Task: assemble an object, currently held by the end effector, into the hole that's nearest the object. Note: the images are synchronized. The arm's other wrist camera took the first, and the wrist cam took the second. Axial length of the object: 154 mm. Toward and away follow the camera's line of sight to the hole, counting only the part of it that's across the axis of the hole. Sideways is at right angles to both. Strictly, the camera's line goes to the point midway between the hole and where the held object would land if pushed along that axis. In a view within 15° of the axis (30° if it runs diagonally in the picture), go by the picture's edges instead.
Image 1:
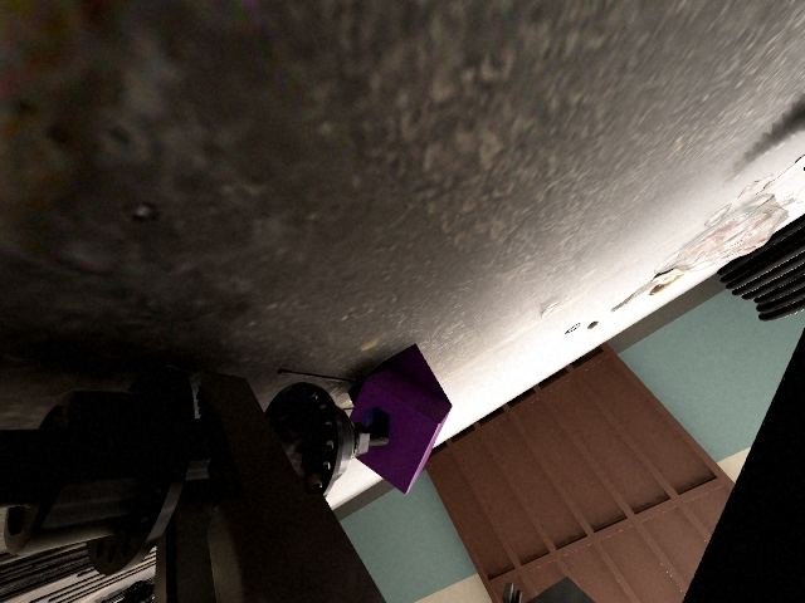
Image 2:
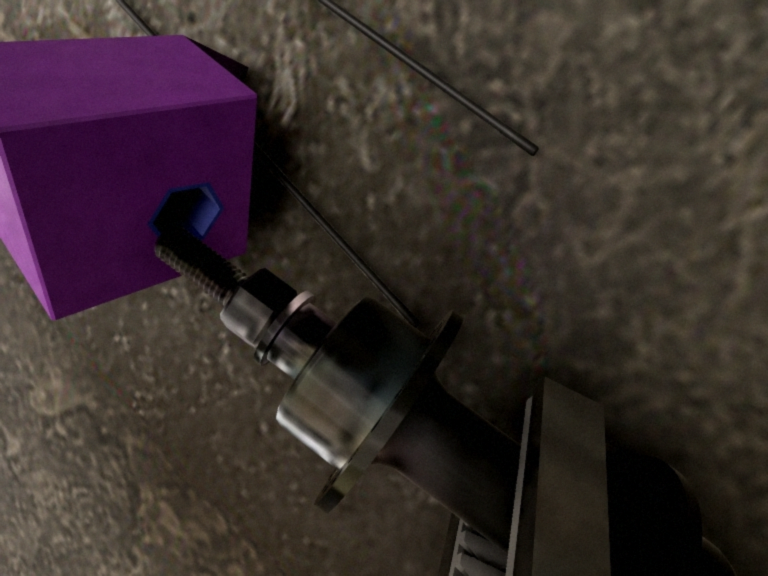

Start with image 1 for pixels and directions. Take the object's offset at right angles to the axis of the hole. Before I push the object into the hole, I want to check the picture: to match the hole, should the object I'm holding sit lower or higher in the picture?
higher

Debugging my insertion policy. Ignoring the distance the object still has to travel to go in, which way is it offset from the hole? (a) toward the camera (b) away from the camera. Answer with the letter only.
a

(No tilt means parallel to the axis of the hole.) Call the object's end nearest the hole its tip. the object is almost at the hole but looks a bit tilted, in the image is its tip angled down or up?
its tip is angled down.
